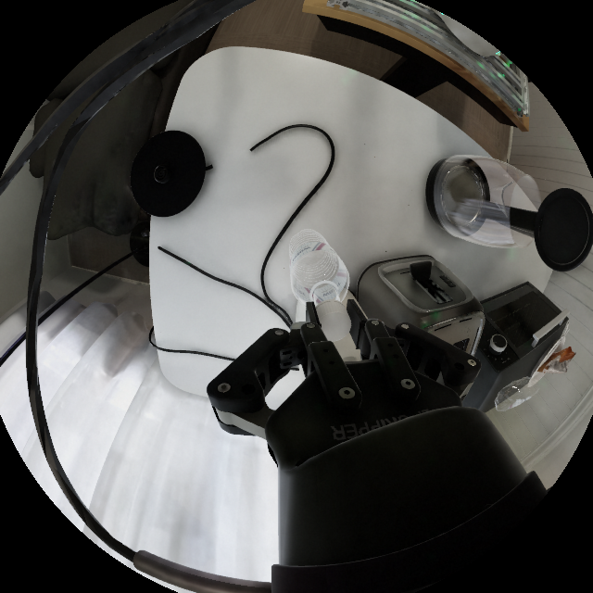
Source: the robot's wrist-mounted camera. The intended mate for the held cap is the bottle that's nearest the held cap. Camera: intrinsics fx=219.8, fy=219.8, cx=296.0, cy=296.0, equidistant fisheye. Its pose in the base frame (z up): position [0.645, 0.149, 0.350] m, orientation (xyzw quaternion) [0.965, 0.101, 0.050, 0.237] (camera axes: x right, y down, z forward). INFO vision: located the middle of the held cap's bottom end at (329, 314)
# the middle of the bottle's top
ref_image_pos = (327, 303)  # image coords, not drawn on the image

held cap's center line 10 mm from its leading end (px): (331, 321)
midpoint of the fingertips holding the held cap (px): (329, 312)
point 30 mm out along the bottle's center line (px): (334, 323)
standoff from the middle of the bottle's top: 19 mm
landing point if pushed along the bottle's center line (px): (325, 302)

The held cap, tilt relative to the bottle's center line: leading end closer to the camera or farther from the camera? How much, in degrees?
0.5° farther

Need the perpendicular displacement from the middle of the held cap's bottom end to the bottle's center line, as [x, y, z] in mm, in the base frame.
[2.2, -0.5, 0.0]

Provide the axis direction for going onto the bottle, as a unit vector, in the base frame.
[0.00, 0.00, -1.00]

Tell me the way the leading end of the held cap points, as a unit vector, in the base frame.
[0.00, -0.01, -1.00]

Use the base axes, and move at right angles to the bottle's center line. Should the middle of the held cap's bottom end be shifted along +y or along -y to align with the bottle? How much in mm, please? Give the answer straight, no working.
1 mm -y
